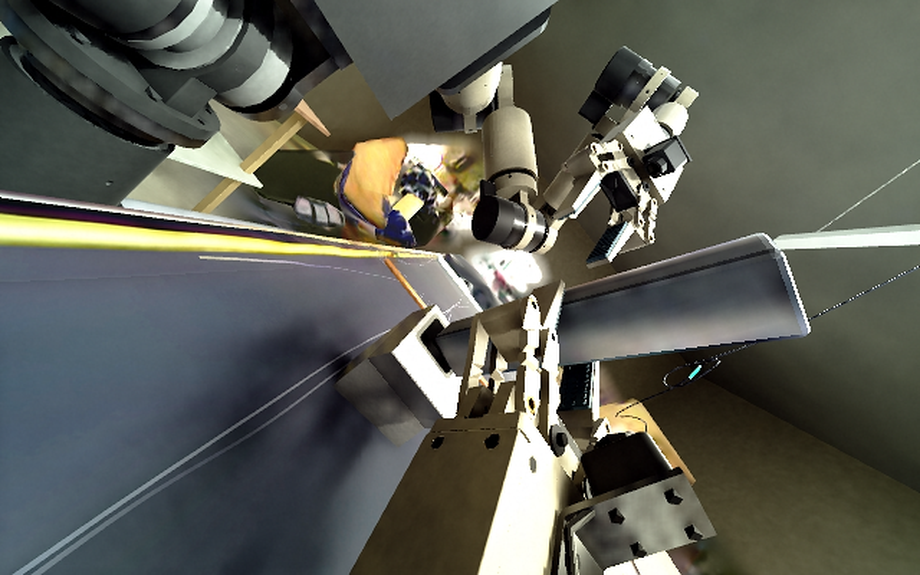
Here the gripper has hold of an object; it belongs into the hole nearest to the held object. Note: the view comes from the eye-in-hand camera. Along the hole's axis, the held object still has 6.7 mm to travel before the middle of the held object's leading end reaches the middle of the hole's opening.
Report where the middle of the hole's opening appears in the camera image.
[441, 345]
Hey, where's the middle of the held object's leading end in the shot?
[453, 349]
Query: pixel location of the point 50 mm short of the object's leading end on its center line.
[499, 340]
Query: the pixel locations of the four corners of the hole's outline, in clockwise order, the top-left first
[436, 316], [462, 352], [446, 375], [418, 337]
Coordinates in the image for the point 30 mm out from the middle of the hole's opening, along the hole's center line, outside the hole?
[466, 339]
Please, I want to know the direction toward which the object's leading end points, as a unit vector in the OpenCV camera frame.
[-0.72, 0.28, 0.64]
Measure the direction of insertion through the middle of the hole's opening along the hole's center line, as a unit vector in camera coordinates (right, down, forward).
[-0.71, 0.28, 0.65]
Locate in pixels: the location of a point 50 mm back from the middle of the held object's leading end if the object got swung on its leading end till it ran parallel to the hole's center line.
[498, 340]
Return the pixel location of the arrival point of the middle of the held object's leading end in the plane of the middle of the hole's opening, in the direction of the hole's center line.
[447, 350]
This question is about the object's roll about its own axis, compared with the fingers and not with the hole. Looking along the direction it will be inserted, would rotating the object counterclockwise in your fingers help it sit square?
Yes
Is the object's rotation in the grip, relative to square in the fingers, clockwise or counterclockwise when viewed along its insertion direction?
Clockwise
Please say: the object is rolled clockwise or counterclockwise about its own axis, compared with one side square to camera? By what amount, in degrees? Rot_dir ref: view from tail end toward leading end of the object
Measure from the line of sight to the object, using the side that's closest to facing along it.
Counterclockwise, 26 degrees
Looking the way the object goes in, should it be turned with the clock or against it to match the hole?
Against it
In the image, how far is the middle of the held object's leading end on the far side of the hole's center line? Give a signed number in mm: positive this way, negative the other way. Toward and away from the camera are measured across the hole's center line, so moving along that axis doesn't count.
5.9
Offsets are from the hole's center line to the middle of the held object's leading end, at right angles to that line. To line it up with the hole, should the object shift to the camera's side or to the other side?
the camera's side
